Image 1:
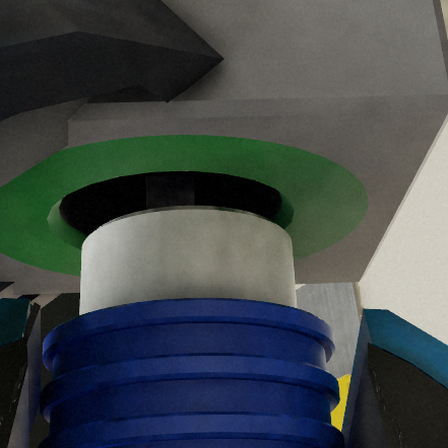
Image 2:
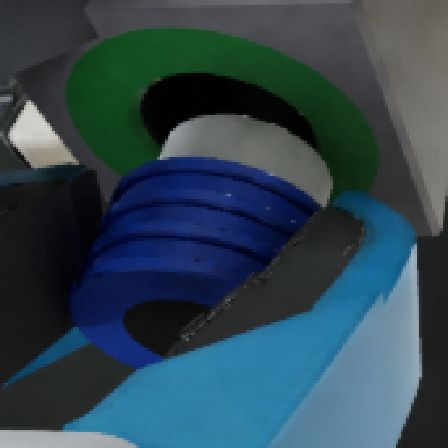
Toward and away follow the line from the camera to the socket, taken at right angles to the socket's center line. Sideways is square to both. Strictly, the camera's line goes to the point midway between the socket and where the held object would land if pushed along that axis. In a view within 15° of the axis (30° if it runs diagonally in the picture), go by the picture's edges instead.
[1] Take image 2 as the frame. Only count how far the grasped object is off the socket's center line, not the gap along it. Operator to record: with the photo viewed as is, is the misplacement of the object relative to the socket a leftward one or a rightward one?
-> Rightward
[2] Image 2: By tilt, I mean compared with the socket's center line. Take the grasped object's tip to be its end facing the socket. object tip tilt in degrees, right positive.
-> 2
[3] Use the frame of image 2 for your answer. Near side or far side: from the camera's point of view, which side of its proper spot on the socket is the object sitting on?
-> Far side
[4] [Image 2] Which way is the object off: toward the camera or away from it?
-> Away from the camera, 5.0 mm.
